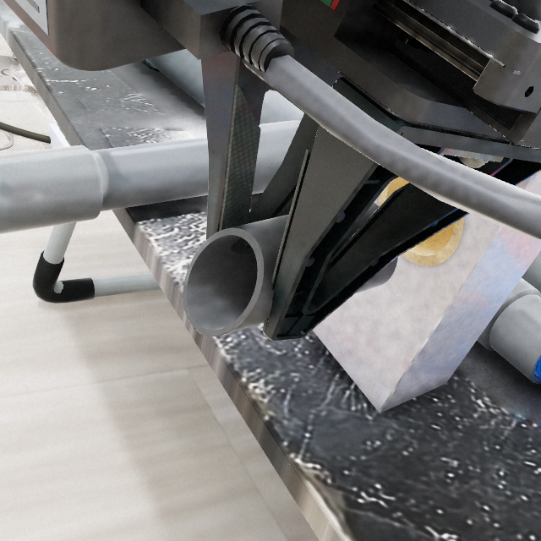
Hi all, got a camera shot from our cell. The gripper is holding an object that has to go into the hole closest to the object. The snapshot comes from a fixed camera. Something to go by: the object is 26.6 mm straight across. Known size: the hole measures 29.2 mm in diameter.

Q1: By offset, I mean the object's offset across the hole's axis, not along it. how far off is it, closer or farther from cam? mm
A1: closer, 6.6 mm
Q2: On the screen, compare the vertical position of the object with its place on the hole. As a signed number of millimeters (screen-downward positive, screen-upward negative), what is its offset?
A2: +4.9 mm
